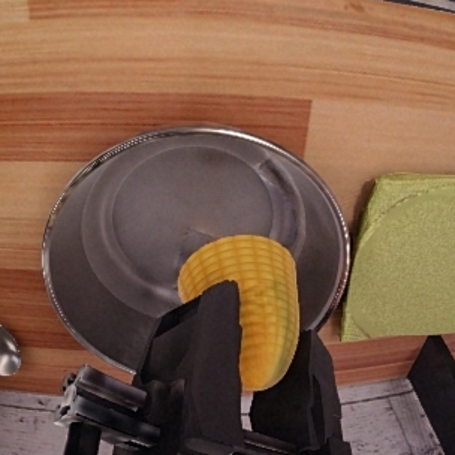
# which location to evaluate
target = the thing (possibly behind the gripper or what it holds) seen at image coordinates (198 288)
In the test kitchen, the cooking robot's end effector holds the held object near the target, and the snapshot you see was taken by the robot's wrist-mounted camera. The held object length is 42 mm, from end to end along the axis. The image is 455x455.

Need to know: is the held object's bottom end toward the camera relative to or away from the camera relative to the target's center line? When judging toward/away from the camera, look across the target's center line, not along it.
toward
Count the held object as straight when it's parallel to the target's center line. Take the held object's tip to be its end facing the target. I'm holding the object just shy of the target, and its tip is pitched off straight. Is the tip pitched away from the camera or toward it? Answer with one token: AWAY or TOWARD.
TOWARD
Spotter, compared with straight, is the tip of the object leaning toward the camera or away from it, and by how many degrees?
Toward the camera, 5.5°
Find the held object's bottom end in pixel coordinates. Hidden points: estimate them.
[237, 281]
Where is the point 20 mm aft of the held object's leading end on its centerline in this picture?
[247, 326]
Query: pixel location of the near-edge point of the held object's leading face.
[233, 235]
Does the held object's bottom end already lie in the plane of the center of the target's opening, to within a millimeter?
no
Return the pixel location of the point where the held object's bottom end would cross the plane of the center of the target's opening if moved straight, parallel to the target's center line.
[235, 269]
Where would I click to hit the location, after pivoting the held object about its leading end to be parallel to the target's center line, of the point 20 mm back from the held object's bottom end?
[246, 322]
